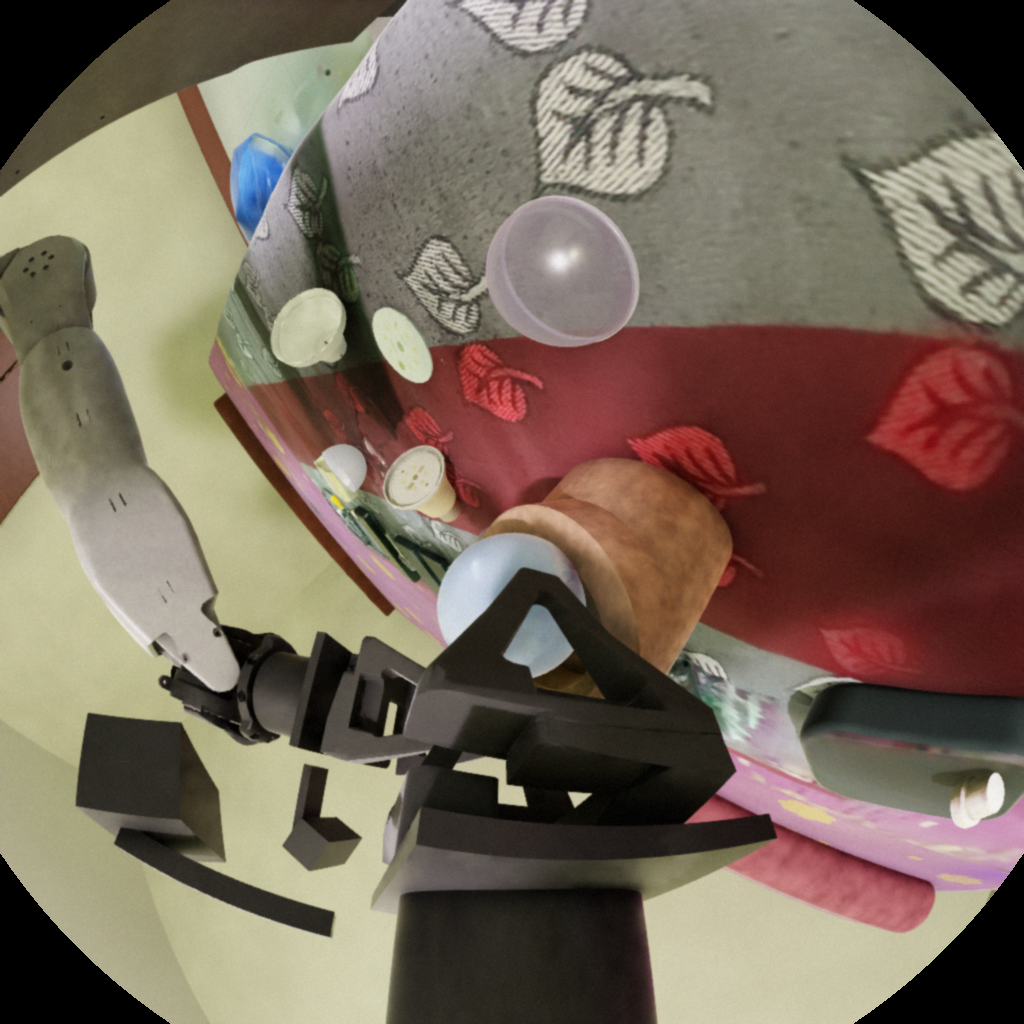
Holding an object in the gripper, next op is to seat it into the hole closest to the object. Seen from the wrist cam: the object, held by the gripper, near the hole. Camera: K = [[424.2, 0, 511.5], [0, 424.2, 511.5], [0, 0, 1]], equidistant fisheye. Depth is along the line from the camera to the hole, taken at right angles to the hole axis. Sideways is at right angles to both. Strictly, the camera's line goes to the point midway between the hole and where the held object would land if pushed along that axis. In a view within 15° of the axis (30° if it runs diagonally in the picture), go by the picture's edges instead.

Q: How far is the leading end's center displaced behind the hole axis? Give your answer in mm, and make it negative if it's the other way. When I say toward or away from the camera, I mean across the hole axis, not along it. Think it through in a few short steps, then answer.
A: Leading end at (533, 600), hole at (539, 627)
Gap along the axis ≈ 4.6 mm
Pushed straight in, it lands at (541, 597)
Its miss has a component of 12.0 px toward the viewer
Scale that way ≈ 1.39 px/mm
Offset = 12.0 / 1.39 = 8.6 mm
So: -8.6
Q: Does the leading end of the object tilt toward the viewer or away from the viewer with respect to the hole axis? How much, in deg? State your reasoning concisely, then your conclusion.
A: Leading end at (533, 600)
30 mm back along its center line: (477, 617)
If it were straight, that would be at (473, 618)
The difference has a component of 3.9 px toward the viewer
At about 1.27 px/mm, that's 3.9 / 1.27 = 3.1 mm
Its tail end leans asin(3.1 / 30) = 6° that way, so its leading end points away from the viewer
So: 6° away
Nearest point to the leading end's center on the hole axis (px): (531, 629)
